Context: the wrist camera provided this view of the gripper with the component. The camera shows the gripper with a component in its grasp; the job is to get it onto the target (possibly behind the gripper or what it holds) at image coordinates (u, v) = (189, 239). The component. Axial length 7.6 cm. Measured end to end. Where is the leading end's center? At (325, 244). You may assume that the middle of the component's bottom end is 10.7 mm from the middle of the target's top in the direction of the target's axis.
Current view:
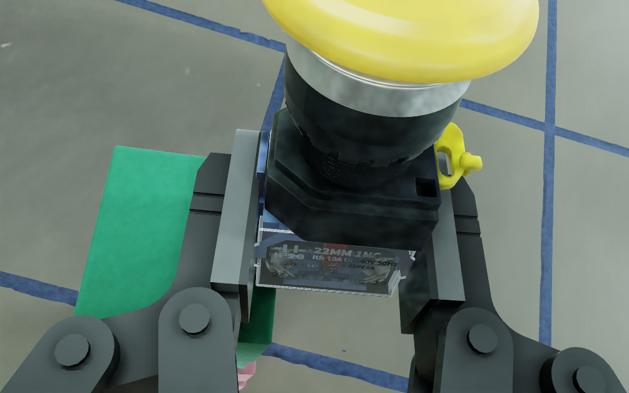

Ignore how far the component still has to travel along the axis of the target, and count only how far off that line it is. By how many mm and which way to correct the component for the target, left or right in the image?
33.4 mm left
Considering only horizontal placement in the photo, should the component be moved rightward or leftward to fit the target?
It should be moved leftward.
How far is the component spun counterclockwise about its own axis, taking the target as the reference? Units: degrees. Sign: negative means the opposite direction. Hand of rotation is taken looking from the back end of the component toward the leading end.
-0.9
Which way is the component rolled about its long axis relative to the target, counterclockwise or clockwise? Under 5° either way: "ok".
ok
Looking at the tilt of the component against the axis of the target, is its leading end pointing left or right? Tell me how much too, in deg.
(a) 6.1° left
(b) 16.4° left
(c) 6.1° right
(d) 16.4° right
c
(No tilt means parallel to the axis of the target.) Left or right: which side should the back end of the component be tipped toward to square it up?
Right
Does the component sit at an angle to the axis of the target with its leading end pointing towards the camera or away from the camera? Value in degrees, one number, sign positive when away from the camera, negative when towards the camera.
-12.2
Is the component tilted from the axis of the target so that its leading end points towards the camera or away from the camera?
towards
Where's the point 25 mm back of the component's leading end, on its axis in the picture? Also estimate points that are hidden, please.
(340, 183)
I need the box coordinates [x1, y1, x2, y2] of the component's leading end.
[248, 194, 397, 299]
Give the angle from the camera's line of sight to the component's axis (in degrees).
31.4
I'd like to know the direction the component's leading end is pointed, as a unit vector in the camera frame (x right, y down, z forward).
[-0.12, 0.59, 0.80]
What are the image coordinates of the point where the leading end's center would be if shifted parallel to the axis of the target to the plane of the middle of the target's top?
(316, 256)
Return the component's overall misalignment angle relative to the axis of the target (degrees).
13.6
